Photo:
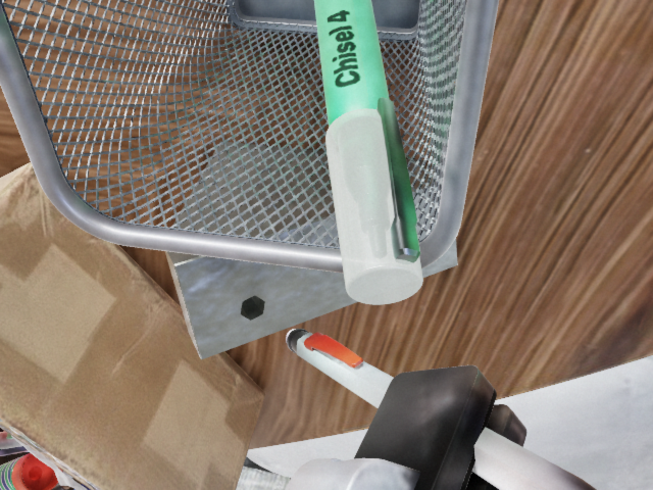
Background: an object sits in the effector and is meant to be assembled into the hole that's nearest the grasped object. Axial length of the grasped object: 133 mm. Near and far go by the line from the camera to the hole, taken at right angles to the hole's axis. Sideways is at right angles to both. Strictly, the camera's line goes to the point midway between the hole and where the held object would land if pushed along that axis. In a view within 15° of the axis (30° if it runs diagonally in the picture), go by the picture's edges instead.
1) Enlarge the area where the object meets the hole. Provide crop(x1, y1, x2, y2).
crop(200, 270, 360, 430)
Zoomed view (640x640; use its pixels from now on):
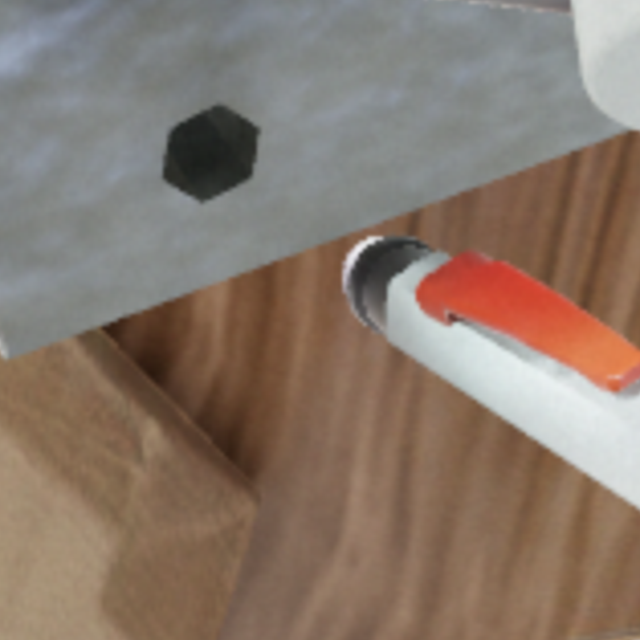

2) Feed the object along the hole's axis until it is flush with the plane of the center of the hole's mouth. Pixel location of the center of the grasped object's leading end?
(270, 134)

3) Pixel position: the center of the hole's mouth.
(211, 153)

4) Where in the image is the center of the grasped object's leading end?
(377, 274)

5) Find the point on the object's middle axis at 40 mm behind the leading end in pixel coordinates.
(596, 406)

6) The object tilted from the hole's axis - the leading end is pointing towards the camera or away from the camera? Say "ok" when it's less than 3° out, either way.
away

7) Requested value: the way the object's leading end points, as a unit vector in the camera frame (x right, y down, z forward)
[-0.40, -0.07, 0.91]

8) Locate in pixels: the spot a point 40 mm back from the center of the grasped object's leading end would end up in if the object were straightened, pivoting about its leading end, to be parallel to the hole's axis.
(600, 564)

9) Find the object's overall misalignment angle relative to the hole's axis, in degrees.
16°
